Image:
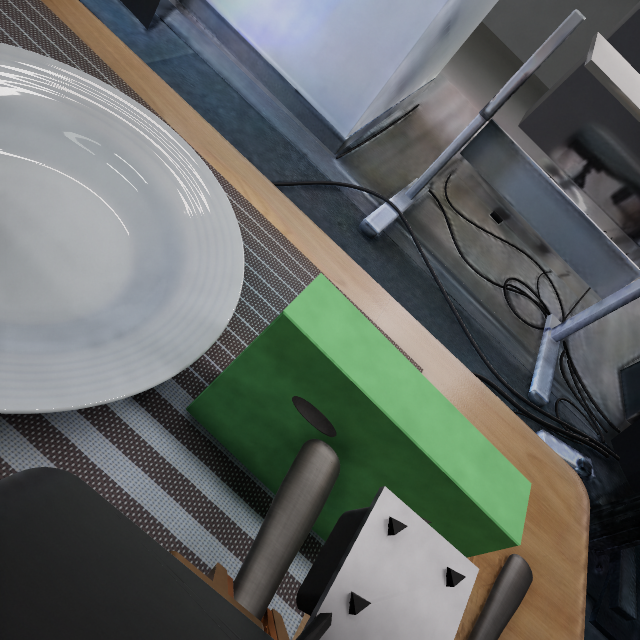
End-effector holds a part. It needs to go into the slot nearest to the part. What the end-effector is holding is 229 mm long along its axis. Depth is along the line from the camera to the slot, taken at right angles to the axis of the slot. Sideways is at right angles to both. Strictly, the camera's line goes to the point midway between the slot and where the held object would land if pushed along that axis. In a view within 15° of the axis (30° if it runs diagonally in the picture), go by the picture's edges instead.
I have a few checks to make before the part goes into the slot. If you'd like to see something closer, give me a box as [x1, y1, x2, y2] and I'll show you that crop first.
[150, 320, 440, 610]
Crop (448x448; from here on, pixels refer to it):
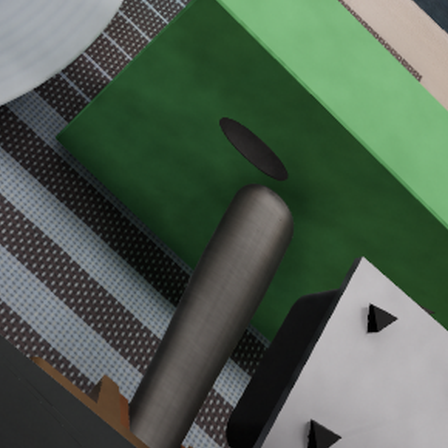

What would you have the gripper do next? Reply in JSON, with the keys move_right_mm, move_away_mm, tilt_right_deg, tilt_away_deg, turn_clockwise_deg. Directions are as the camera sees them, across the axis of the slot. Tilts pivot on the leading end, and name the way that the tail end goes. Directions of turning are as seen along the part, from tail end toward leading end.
{"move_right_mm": -11.8, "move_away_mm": -6.3, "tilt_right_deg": -3, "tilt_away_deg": 2, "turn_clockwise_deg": 0}

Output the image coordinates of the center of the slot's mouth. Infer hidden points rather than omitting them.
x=253, y=149

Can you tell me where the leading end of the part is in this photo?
x=275, y=194

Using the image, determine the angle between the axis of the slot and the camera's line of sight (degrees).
52°

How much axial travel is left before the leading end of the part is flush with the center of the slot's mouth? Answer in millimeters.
3.7 mm

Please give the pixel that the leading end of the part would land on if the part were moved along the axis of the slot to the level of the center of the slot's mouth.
x=281, y=185

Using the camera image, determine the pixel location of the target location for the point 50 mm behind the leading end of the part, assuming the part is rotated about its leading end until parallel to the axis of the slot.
x=180, y=348

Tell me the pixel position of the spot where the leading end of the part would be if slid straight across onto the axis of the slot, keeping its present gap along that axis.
x=247, y=158

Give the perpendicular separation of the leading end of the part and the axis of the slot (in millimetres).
13.4 mm
